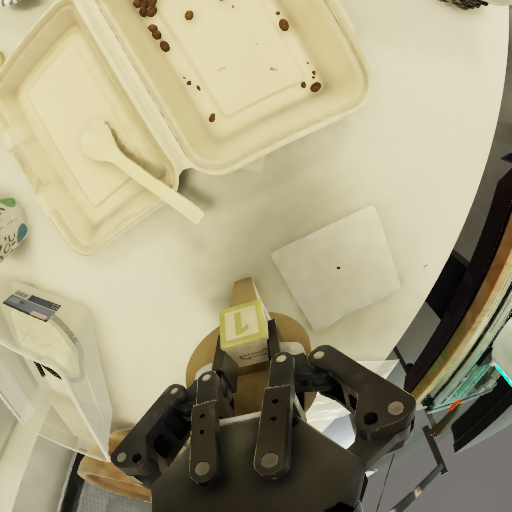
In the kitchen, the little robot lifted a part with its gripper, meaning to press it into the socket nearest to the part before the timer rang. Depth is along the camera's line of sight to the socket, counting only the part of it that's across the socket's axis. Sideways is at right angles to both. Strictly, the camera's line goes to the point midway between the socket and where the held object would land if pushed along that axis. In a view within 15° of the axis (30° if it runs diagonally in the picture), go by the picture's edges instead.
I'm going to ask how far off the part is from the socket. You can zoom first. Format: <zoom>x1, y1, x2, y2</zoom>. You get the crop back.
<zoom>190, 290, 320, 420</zoom>
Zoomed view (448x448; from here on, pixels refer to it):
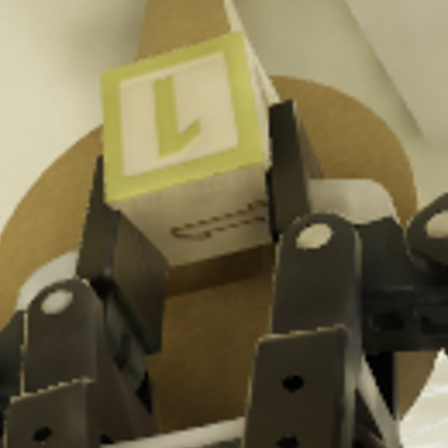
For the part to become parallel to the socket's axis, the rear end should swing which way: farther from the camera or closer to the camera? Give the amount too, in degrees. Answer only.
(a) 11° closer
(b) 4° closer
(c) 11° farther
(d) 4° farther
c
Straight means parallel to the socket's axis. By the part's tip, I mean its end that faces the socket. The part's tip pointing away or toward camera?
away
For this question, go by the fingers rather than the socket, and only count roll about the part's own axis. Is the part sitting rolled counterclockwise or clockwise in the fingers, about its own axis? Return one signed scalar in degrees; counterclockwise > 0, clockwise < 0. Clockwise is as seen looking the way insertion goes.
-1
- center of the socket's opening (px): (186, 233)
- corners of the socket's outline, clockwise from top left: (121, 195), (251, 160), (263, 275), (116, 309)
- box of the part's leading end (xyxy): [158, 110, 312, 270]
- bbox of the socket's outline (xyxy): [116, 160, 263, 309]
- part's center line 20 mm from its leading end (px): (197, 138)
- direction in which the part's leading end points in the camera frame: [0.31, 0.72, 0.62]
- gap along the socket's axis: 9 mm
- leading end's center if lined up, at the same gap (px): (171, 208)
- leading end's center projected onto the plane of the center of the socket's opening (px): (244, 213)
